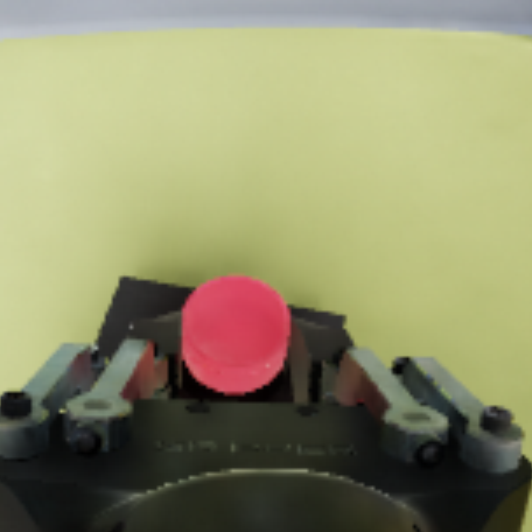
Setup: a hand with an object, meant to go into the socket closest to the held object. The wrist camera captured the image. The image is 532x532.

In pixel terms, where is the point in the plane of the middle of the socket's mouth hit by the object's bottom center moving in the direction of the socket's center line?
[234, 352]
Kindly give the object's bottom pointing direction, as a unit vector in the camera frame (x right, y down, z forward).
[0.02, 0.55, 0.84]
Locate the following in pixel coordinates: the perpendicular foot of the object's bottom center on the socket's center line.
[231, 358]
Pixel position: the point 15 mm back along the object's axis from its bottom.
[235, 324]
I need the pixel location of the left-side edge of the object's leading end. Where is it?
[183, 348]
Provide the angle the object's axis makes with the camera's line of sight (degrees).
30°
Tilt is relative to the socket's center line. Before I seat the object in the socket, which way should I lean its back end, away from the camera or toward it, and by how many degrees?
Away from the camera, by 5 degrees.
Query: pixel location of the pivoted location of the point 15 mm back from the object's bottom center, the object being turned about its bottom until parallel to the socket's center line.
[235, 321]
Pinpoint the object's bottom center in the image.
[234, 350]
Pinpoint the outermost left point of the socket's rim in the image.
[174, 358]
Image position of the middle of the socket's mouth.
[231, 360]
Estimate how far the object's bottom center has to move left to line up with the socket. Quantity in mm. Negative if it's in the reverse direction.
0.8
